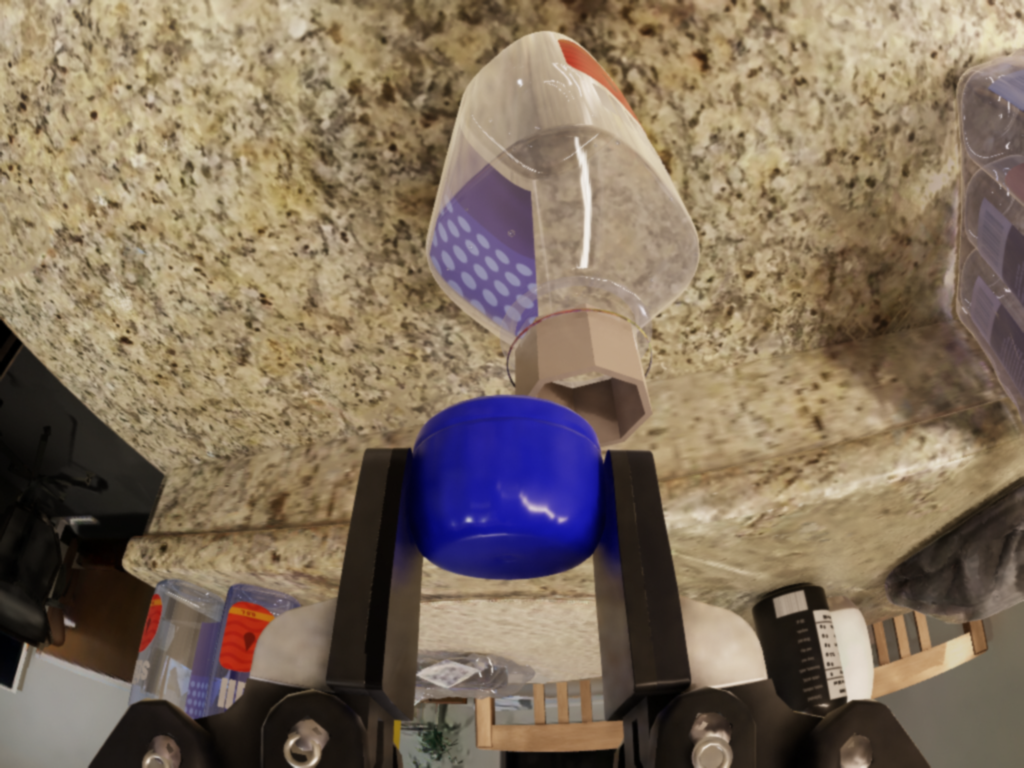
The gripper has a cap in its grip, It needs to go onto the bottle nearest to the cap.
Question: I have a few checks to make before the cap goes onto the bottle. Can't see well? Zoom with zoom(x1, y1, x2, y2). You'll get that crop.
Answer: zoom(270, 230, 780, 740)
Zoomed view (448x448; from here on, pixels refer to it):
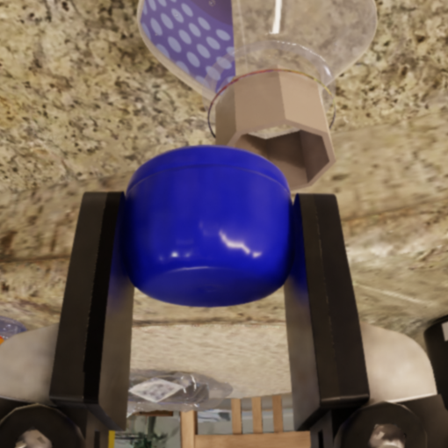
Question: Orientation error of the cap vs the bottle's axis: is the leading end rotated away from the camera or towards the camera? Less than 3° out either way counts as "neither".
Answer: towards
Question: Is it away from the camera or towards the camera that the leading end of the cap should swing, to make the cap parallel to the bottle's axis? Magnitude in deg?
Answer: away, 4°
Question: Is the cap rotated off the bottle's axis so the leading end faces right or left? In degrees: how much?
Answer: 0°
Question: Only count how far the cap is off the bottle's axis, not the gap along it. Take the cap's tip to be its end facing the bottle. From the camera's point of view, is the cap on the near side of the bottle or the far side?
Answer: The near side.
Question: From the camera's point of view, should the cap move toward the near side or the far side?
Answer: Toward the far side.
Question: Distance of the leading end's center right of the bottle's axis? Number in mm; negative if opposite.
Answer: -14.5
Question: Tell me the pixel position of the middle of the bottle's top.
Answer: (277, 161)
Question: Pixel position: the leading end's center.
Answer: (208, 188)
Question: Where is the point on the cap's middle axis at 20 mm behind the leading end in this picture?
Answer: (208, 286)
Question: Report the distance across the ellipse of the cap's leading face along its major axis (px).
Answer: 159 px
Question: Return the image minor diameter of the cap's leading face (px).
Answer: 82 px
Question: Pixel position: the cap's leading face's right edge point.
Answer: (287, 184)
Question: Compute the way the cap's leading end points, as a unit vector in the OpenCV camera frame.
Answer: [-0.01, -0.80, 0.60]
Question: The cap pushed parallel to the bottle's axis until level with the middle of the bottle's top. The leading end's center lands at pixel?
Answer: (208, 147)
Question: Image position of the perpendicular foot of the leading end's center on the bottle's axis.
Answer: (281, 201)
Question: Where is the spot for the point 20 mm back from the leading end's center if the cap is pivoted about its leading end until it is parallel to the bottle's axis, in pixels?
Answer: (207, 283)
